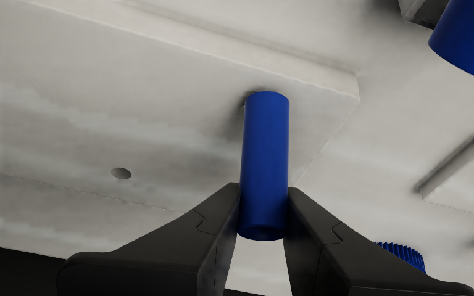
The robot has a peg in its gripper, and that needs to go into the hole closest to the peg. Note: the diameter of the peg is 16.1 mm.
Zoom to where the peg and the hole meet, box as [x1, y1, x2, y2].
[140, 16, 420, 296]
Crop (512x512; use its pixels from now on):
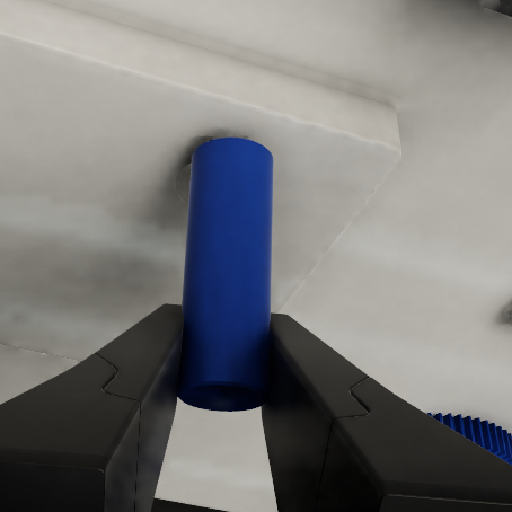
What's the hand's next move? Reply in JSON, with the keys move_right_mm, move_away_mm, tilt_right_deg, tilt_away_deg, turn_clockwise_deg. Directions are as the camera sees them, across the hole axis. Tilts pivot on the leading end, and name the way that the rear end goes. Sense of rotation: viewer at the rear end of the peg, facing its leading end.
{"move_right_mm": -3.2, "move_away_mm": 10.9, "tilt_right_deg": 1, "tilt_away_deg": -11, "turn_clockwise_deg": 0}
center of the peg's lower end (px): (232, 158)
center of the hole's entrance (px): (215, 185)
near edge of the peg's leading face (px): (233, 135)
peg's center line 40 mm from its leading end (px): (224, 349)
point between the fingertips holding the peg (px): (229, 325)
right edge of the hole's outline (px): (256, 186)
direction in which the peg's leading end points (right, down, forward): [0.06, -0.89, 0.45]
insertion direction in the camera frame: [0.05, -0.79, 0.62]
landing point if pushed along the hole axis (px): (232, 149)
